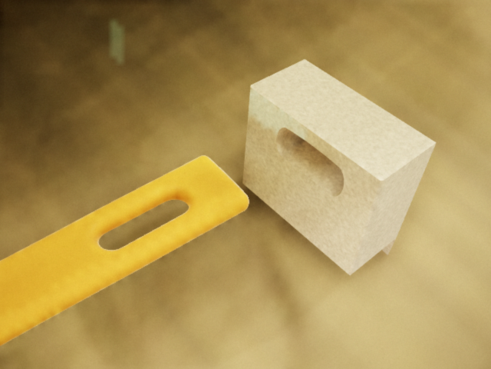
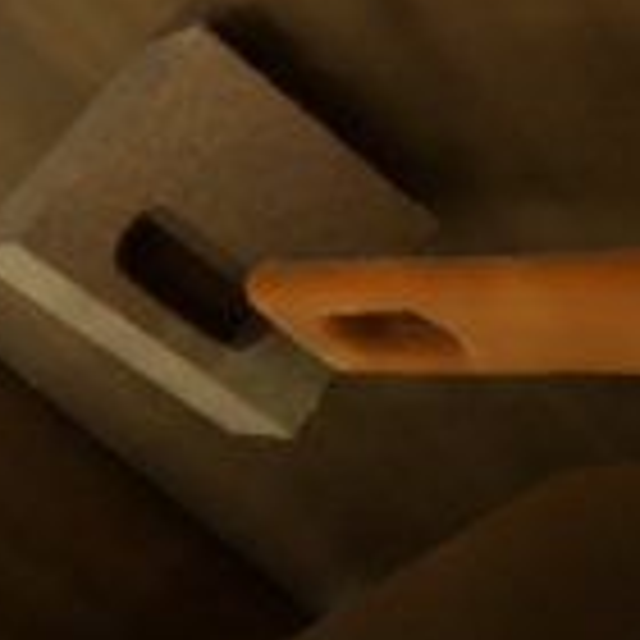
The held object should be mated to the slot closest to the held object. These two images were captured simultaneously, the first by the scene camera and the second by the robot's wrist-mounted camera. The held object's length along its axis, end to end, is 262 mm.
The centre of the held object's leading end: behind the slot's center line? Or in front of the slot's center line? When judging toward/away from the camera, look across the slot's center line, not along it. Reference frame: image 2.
Behind
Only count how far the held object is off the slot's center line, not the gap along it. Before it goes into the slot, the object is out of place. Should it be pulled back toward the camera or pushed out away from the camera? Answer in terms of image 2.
Pulled back
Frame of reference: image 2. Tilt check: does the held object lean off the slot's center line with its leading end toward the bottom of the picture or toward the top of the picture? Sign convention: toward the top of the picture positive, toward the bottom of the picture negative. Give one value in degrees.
1
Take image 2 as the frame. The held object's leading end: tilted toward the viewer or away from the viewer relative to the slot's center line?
Toward
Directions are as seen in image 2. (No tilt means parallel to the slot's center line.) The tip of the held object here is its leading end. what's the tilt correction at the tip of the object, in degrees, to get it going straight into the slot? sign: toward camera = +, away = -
-4°
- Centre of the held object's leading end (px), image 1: [228, 178]
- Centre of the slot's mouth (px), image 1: [308, 160]
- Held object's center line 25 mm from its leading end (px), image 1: [153, 218]
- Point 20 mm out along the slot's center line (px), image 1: [261, 189]
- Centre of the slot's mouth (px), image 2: [199, 281]
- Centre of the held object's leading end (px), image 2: [300, 319]
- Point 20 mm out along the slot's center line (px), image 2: [254, 276]
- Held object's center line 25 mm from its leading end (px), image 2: [393, 320]
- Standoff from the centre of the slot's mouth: 26 mm
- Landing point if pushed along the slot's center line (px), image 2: [225, 321]
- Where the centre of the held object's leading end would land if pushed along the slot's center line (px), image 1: [292, 141]
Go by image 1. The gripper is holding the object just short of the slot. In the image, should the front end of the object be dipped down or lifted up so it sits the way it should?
up
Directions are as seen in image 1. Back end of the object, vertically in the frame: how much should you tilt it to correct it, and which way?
2°, down
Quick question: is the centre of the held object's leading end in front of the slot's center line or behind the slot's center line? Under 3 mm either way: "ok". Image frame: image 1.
ok
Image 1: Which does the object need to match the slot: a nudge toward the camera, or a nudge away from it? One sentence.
It needs a nudge toward the camera.
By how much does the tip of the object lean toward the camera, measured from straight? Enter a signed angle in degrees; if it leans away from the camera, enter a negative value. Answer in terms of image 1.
3°
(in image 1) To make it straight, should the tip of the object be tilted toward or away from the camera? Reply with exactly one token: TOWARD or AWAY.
AWAY
